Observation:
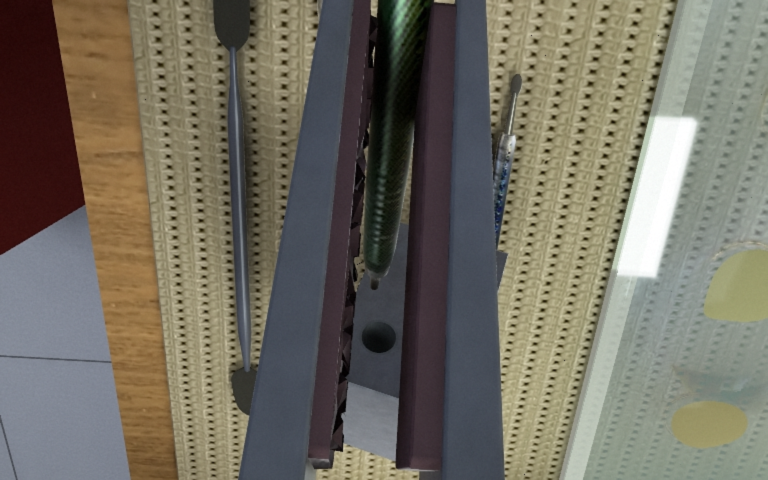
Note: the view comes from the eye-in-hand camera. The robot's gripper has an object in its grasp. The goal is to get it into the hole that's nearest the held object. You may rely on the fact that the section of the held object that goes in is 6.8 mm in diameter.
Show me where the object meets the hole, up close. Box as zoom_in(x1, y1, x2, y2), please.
zoom_in(280, 180, 510, 410)
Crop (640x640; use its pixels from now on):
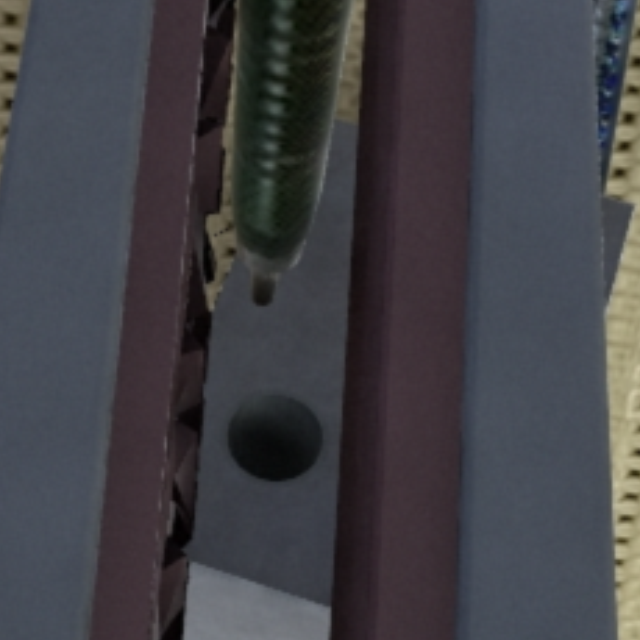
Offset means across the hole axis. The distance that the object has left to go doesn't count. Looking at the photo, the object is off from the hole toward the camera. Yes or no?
Yes
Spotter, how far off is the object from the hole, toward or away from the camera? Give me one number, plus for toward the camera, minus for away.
+1.0 mm
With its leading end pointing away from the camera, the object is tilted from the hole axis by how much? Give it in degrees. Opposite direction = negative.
0.7
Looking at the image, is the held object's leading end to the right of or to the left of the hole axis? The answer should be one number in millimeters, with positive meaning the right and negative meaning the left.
-1.9
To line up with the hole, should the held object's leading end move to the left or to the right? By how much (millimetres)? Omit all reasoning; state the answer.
1.9 mm right
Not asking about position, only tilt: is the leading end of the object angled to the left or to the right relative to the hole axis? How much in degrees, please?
1.1° left
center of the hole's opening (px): (275, 437)
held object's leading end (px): (262, 299)
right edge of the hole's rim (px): (323, 440)
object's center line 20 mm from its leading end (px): (276, 152)
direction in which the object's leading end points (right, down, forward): [-0.06, 0.57, 0.82]
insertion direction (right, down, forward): [-0.04, 0.58, 0.82]
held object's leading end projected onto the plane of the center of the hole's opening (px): (253, 445)
